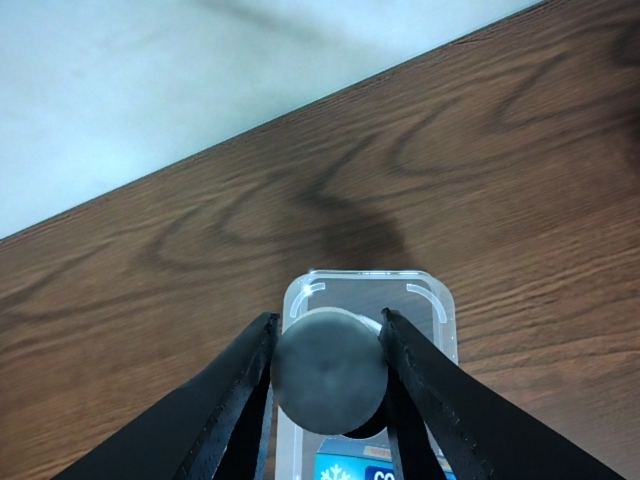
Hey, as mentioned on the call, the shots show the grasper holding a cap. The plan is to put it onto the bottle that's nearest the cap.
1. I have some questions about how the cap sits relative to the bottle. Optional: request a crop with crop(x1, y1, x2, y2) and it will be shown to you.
crop(240, 180, 540, 480)
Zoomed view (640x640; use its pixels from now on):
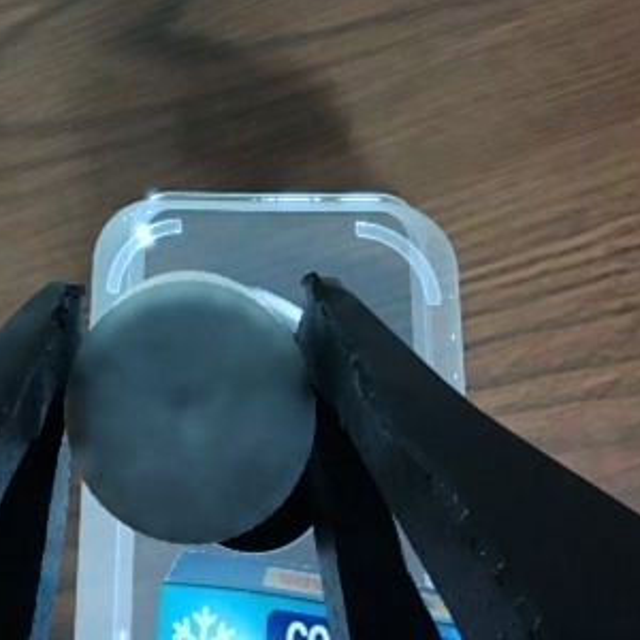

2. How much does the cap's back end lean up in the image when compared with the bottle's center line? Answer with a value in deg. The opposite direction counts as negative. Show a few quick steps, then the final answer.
Leading end at (189, 382)
10 mm back along its center line: (189, 400)
If it were straight, that would be at (177, 396)
The difference has a component of 2.9 px down in the image
At about 8.5 px/mm, that's 2.9 / 8.5 = 0.3 mm
Its back end leans asin(0.3 / 10) = 2° that way, so its leading end points up in the image
Answer: -2

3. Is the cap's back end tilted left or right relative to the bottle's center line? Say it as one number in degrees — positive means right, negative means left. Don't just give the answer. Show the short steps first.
Leading end at (189, 382)
10 mm back along its center line: (189, 400)
If it were straight, that would be at (177, 396)
The difference has a component of 11.3 px right
At about 7.94 px/mm, that's 11.3 / 7.94 = 1.4 mm
Its back end leans asin(1.4 / 10) = 8° that way, so its leading end points left
Answer: 8

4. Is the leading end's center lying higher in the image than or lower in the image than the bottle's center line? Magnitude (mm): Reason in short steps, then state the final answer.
Leading end at (189, 382), bottle at (246, 461)
Gap along the axis ≈ 7.0 mm
Pushed straight on, it lands at (196, 373)
Its miss has a component of 86.2 px up in the image
Scale that way ≈ 7.25 px/mm
Offset = 86.2 / 7.25 = 11.9 mm
Answer: higher, 11.9 mm
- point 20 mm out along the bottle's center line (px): (235, 513)
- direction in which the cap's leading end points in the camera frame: [0.03, 0.15, 0.99]
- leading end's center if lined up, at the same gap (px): (242, 477)
